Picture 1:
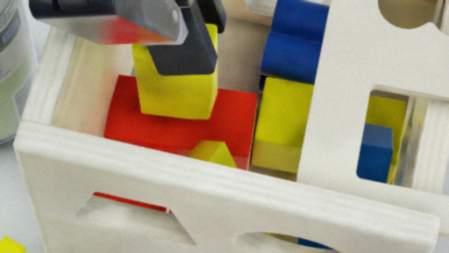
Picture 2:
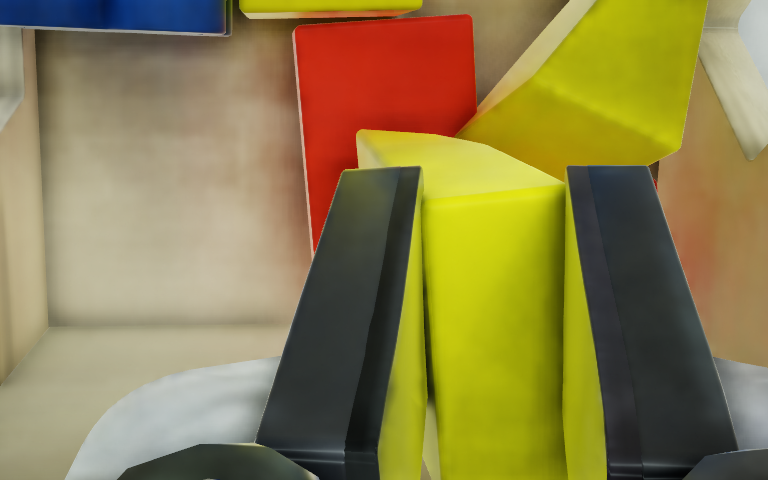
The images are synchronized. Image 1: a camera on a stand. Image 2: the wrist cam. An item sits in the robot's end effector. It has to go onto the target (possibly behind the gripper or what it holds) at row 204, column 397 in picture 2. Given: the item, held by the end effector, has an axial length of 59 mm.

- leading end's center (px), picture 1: (179, 102)
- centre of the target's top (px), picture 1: (181, 114)
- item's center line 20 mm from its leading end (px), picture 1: (178, 81)
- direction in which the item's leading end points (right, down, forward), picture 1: [-0.01, 0.38, 0.92]
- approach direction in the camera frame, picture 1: [-0.02, 0.40, 0.92]
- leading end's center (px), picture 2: (408, 221)
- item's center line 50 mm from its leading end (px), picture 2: (486, 319)
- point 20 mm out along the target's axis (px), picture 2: (414, 227)
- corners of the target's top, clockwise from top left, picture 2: (292, 24), (474, 12), (491, 367), (324, 384)
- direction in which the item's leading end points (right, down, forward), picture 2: [-0.13, -0.21, 0.97]
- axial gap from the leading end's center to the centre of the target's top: 12 mm
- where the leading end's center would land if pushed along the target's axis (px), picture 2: (398, 208)
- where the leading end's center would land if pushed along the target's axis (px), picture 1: (179, 114)
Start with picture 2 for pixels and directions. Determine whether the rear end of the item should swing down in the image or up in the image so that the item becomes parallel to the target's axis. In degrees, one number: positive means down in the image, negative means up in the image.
-1
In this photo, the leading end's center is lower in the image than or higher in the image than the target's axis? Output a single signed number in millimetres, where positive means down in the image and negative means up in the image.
+1
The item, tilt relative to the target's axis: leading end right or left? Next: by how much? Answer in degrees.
left, 1°
